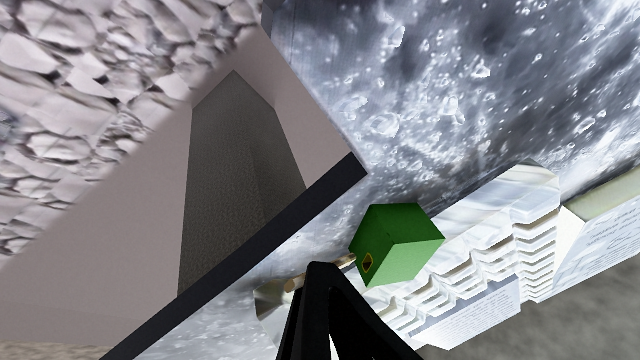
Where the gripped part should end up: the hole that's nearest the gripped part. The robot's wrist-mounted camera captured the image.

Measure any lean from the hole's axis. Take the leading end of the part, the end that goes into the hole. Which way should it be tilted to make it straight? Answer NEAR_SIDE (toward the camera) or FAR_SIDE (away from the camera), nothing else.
NEAR_SIDE
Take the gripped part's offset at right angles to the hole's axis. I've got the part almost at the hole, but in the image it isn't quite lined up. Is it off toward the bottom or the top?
top
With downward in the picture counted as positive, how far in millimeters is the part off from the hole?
-3.4 mm
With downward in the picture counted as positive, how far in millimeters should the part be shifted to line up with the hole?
+3.4 mm
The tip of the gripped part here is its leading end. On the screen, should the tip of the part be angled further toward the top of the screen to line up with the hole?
No
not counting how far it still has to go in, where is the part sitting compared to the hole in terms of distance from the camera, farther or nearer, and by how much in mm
nearer, 5.7 mm
